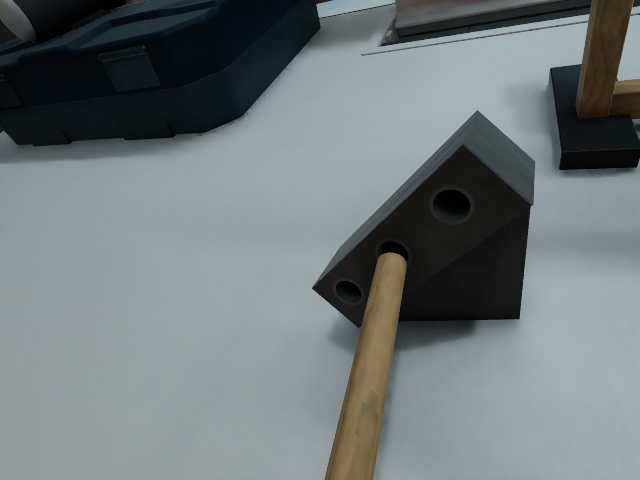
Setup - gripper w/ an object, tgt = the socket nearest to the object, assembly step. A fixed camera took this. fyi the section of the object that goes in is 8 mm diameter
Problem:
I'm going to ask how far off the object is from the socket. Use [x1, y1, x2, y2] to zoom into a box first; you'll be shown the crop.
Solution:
[330, 210, 450, 330]
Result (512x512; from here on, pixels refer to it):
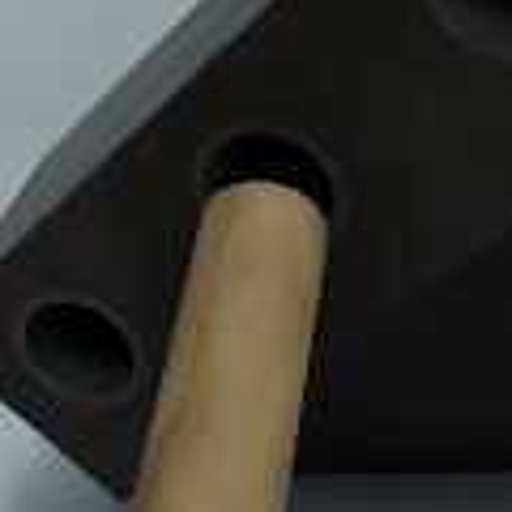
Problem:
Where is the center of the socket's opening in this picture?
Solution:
(268, 189)
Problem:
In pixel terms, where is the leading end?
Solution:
(266, 217)
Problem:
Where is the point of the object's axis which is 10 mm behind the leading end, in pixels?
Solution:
(244, 326)
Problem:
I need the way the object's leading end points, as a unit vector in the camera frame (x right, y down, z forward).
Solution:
[0.26, -0.61, 0.74]
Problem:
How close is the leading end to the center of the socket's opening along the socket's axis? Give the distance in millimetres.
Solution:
5 mm
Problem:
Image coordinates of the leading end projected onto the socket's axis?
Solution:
(248, 230)
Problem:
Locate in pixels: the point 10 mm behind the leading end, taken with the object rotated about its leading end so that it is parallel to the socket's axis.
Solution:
(220, 312)
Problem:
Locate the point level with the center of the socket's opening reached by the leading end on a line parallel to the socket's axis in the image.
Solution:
(286, 176)
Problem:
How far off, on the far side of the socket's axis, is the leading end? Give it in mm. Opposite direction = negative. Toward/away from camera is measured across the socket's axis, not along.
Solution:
-2
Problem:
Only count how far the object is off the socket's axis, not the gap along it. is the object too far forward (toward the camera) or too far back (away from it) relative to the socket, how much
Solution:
too far forward, 2 mm
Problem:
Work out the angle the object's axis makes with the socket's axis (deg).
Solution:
10
